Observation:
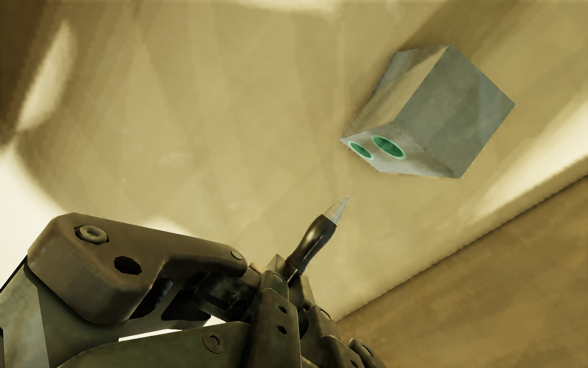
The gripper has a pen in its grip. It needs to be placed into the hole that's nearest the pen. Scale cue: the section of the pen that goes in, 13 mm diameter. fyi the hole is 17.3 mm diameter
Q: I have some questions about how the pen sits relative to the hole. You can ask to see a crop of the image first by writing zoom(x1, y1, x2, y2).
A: zoom(240, 90, 430, 280)
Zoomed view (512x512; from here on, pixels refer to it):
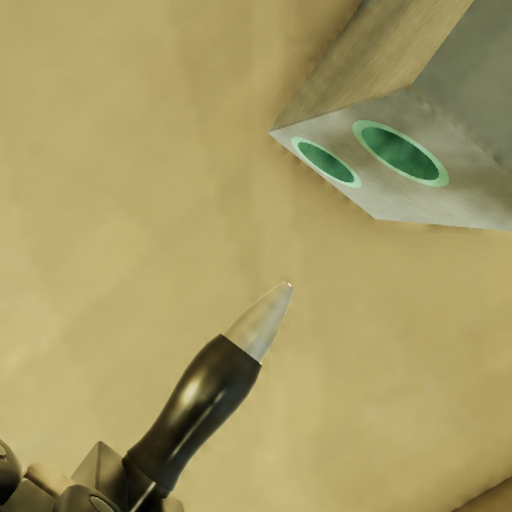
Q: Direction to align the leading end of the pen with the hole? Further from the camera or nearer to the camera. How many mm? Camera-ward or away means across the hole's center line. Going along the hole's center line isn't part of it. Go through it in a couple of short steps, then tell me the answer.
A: Leading end at [289, 284], hole at [399, 154]
Gap along the axis ≈ 33.1 mm
Pushed straight in, it lands at [384, 156]
Its miss has a component of 9.9 px further from the camera
Scale that way ≈ 1.6 px/mm
Offset = 9.9 / 1.6 = 6.2 mm
Answer: 6.2 mm nearer
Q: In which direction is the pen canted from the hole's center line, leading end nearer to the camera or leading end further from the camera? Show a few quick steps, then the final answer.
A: If it were straight, the pen would be seen about 86° from end-on
It's seen about 83° from end-on
Its tail end leans 86 - 83 = 3° nearer to the camera, so its leading end points further from the camera
Answer: further
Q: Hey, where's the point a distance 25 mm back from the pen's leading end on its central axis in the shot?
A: [217, 380]
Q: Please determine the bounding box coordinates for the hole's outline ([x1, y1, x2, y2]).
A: [361, 126, 438, 180]
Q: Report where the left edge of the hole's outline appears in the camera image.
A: [361, 130]
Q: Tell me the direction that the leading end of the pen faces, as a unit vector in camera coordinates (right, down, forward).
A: [0.61, -0.80, 0.04]
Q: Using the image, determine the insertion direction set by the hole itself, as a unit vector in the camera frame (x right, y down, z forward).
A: [0.60, -0.80, -0.01]
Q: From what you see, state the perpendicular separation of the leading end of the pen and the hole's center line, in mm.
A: 6.5
